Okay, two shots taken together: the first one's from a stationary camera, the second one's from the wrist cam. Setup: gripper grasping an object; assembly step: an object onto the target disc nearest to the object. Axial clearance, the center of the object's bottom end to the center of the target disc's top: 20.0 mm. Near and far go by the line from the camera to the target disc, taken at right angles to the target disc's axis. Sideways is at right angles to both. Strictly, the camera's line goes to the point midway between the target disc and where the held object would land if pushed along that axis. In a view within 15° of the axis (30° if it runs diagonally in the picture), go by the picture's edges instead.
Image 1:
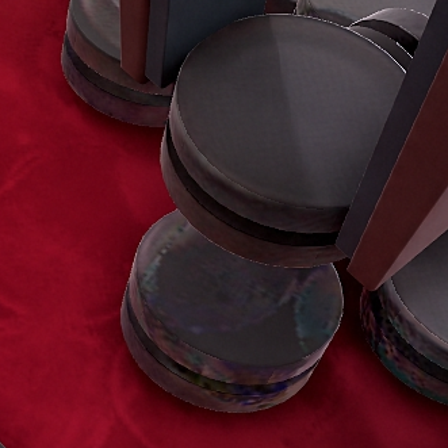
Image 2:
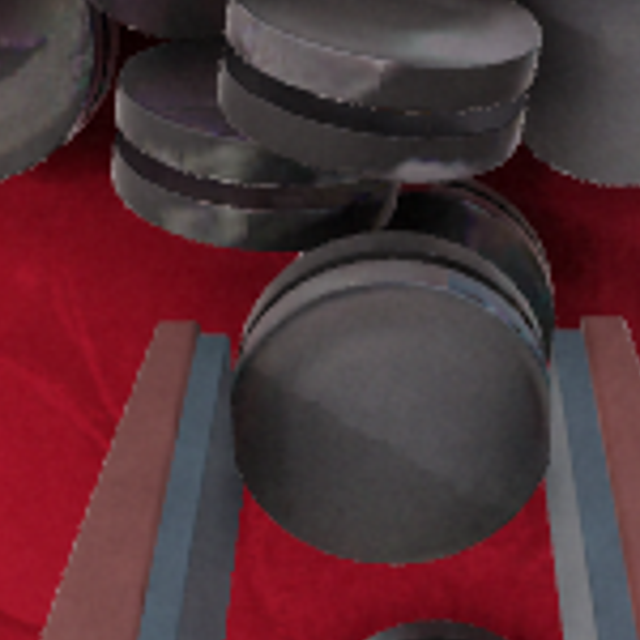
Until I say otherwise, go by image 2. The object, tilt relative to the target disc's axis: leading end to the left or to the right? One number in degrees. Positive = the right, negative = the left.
-4
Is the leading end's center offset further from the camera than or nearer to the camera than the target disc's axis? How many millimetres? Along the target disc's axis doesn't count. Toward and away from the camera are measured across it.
nearer, 1 mm
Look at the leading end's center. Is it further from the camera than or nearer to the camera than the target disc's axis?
nearer
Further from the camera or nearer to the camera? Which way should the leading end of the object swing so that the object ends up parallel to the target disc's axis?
further
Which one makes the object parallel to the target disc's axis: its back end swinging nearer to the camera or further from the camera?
nearer
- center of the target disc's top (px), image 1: x=240, y=278
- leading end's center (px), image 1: x=277, y=170
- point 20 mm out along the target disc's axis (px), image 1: x=280, y=184
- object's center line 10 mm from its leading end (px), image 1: x=297, y=120
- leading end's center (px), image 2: x=391, y=371
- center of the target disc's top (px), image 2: x=418, y=325
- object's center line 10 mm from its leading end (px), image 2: x=391, y=417
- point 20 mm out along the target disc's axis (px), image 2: x=410, y=385
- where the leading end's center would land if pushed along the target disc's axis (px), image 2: x=401, y=312
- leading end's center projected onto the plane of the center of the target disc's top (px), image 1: x=238, y=265
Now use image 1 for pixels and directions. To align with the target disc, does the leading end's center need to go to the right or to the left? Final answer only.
right
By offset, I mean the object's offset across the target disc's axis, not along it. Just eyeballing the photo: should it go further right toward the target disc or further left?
It should go further right.
